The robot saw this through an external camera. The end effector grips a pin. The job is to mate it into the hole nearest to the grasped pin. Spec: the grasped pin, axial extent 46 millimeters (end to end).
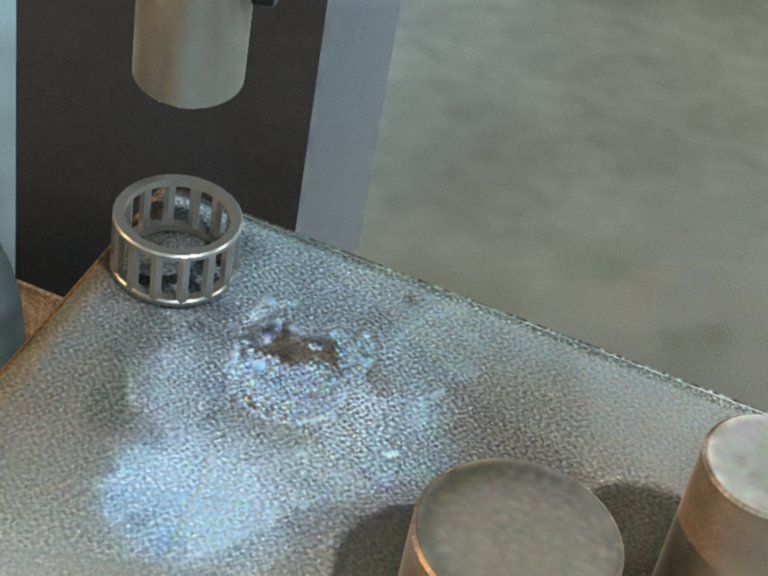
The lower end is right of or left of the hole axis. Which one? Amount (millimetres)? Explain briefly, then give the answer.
Lower end at (188,74), hole at (178,213)
Gap along the axis ≈ 33.8 mm
Pushed straight in, it lands at (176,221)
Its miss has a component of 1.4 px left
Scale that way ≈ 5.32 px/mm
Offset = 1.4 / 5.32 = 0.3 mm
Answer: left, 0.3 mm

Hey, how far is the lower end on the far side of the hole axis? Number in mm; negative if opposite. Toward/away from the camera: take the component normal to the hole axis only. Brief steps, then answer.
Lower end at (188,74), hole at (178,213)
Gap along the axis ≈ 33.8 mm
Pushed straight in, it lands at (176,221)
Its miss has a component of 7.3 px toward the camera
Scale that way ≈ 3.37 px/mm
Offset = 7.3 / 3.37 = 2.2 mm
Answer: -2.2

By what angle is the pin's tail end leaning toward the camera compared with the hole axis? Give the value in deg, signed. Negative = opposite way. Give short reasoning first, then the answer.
If it were straight, the pin would be seen about 55° from end-on
It's seen about 51° from end-on
Its tail end leans 55 - 51 = 4° toward the camera, so its lower end points away from the camera
Answer: 4

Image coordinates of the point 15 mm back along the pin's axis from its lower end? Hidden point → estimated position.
(194,6)

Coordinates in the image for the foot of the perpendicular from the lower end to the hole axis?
(190,67)

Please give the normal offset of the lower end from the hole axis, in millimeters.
2.2 mm
